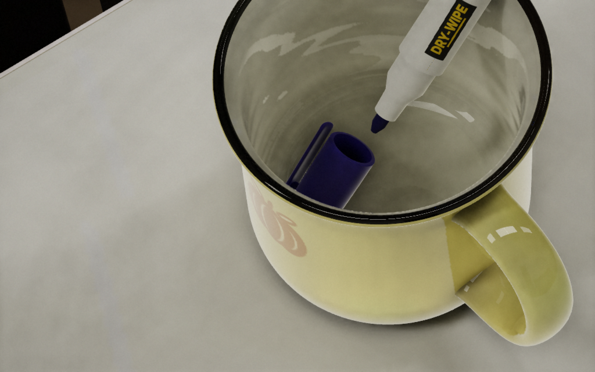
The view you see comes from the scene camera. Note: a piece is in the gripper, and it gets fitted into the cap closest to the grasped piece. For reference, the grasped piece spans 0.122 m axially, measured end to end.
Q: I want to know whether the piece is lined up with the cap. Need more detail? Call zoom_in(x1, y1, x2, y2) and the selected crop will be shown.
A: zoom_in(290, 40, 430, 180)
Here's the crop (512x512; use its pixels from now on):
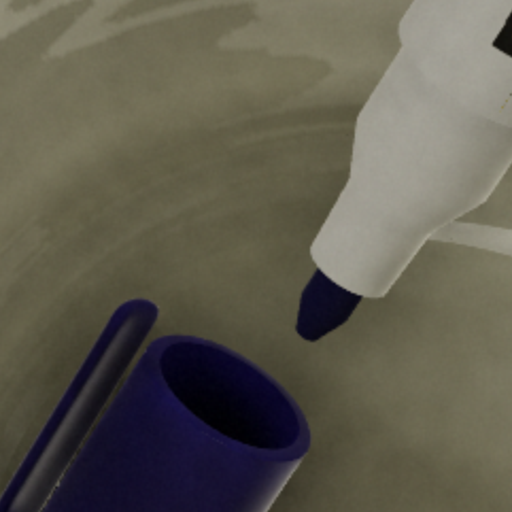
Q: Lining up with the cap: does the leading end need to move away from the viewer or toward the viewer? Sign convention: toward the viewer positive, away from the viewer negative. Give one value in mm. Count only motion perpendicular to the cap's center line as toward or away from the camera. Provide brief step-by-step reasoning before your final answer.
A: Leading end at (303, 338), cap at (229, 395)
Gap along the axis ≈ 7.6 mm
Pushed straight in, it lands at (257, 407)
Its miss has a component of 6.1 px away from the viewer
Scale that way ≈ 5.47 px/mm
Offset = 6.1 / 5.47 = 1.1 mm
Answer: 1.1
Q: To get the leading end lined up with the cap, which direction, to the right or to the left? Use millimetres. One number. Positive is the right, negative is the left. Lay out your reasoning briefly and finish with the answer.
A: Leading end at (303, 338), cap at (229, 395)
Gap along the axis ≈ 7.6 mm
Pushed straight in, it lands at (257, 407)
Its miss has a component of 29.4 px to the right
Scale that way ≈ 12.14 px/mm
Offset = 29.4 / 12.14 = 2.4 mm
Answer: -2.4
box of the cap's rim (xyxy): [160, 342, 299, 449]
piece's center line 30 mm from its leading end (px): (488, 56)
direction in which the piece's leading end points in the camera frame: [-0.48, 0.74, 0.47]
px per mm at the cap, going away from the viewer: 5.5
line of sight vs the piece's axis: 64 deg
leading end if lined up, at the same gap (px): (275, 326)
